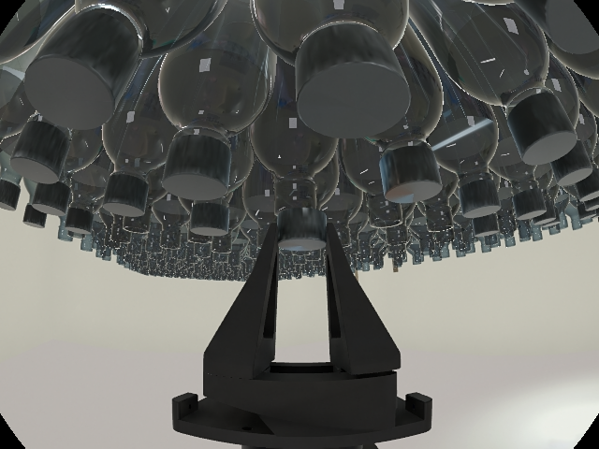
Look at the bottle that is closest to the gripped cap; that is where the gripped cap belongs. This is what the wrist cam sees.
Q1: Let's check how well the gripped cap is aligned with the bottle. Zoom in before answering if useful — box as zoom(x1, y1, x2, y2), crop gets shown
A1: zoom(240, 180, 340, 280)
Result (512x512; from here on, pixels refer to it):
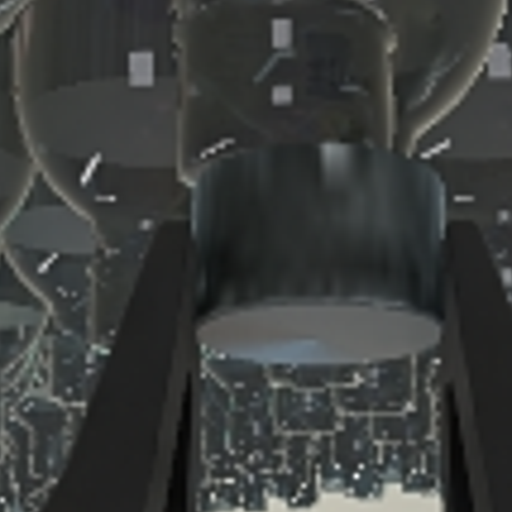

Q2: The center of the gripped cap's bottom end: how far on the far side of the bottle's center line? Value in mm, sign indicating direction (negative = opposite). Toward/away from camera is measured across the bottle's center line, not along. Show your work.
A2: Leading end at (318, 191), bottle at (285, 176)
Gap along the axis ≈ 2.4 mm
Pushed straight on, it lands at (318, 171)
Its miss has a component of 4.1 px to the near side
Scale that way ≈ 2.61 px/mm
Offset = 4.1 / 2.61 = 1.6 mm
Answer: -1.6

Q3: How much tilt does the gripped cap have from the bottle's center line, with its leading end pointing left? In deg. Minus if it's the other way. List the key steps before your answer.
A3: Leading end at (318, 191)
10 mm back along its center line: (319, 276)
If it were straight, that would be at (320, 277)
The difference has a component of 1.5 px left
At about 9.05 px/mm, that's 1.5 / 9.05 = 0.2 mm
Its tail end leans asin(0.2 / 10) = 1° that way, so its leading end points right
Answer: -1

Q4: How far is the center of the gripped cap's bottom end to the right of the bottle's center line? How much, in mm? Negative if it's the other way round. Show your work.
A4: Leading end at (318, 191), bottle at (285, 176)
Gap along the axis ≈ 2.4 mm
Pushed straight on, it lands at (318, 171)
Its miss has a component of 32.5 px right
Scale that way ≈ 8.78 px/mm
Offset = 32.5 / 8.78 = 3.7 mm
Answer: 3.7

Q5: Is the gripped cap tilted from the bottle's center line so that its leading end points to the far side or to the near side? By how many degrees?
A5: 4° to the far side

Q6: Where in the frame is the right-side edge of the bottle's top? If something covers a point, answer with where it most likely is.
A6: (393, 173)

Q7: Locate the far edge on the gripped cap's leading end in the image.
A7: (317, 231)

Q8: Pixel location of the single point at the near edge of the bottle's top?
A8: (283, 141)

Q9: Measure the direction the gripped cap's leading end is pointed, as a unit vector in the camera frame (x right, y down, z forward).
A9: [0.00, -0.94, 0.33]
